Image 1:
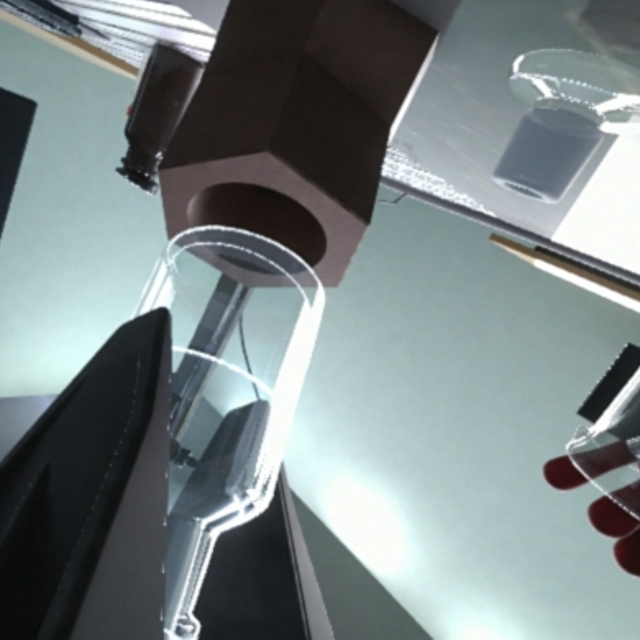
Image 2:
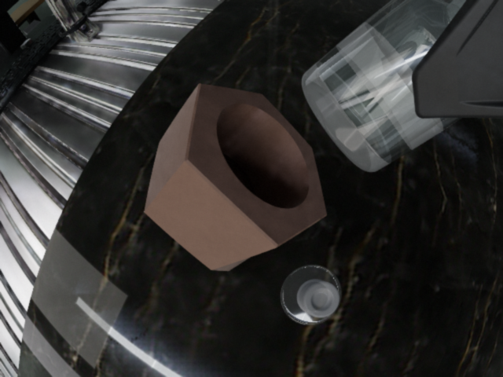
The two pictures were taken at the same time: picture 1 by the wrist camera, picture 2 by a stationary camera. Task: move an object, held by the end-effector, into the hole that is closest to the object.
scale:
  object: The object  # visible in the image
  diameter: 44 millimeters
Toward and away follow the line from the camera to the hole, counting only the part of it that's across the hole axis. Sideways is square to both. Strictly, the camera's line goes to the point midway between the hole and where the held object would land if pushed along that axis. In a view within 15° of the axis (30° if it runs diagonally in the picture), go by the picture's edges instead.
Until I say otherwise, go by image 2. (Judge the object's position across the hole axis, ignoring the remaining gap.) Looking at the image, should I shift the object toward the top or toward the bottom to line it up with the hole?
Shift it toward the top of the image.
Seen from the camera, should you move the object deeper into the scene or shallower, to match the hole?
Shallower
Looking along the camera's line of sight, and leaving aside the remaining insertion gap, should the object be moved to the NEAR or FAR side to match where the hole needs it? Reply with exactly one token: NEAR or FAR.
NEAR
